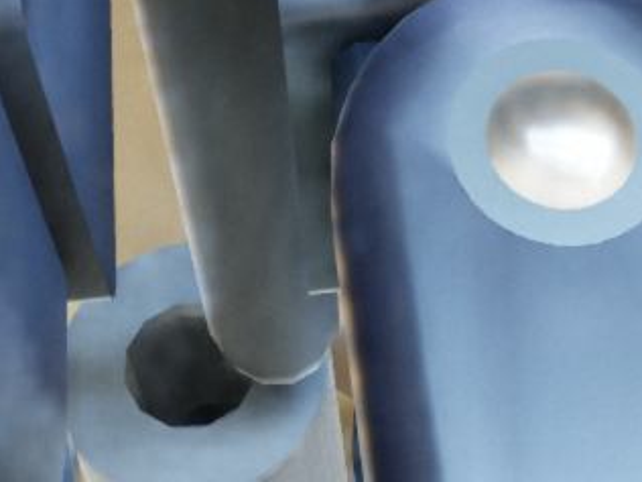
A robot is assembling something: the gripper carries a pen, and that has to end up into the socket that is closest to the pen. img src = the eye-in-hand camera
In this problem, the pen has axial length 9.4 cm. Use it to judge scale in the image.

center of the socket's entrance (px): (190, 363)
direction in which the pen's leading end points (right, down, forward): [0.07, 0.64, 0.76]
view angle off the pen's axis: 26°

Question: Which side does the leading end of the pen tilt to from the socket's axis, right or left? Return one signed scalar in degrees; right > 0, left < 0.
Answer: -1

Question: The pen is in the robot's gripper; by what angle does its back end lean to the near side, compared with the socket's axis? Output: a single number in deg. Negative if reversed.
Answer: 1
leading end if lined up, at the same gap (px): (179, 323)
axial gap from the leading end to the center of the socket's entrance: 7.7 mm
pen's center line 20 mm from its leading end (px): (259, 217)

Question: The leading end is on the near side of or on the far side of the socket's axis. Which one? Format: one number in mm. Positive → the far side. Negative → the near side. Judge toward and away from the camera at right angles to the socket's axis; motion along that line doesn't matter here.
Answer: -3.3
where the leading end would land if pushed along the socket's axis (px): (285, 374)
